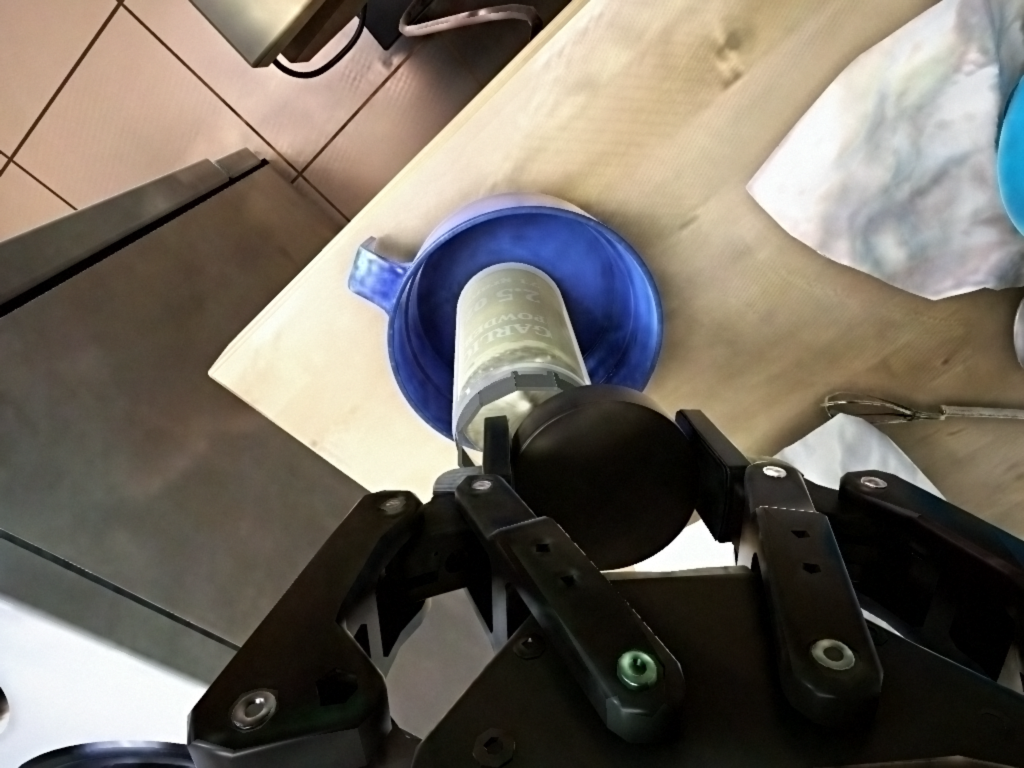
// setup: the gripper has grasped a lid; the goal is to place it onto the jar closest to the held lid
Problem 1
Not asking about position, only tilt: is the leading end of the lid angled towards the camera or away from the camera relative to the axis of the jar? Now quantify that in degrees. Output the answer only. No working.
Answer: away, 11 degrees
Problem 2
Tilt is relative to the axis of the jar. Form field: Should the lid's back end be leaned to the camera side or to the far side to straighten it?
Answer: The back end should be leaned 11° to the far side.
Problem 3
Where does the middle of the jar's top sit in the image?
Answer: (530, 449)
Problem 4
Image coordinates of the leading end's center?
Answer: (595, 467)
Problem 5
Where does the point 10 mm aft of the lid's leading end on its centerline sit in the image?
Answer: (603, 485)
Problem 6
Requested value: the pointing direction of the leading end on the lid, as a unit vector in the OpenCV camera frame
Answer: [-0.06, -0.33, 0.94]
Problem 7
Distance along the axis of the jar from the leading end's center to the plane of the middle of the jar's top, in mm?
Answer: 15 mm
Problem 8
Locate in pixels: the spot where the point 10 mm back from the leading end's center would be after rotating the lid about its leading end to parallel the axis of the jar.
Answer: (603, 491)
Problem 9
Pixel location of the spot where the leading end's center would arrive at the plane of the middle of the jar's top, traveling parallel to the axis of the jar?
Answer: (586, 437)
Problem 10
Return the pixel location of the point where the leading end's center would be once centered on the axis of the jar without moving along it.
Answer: (536, 479)
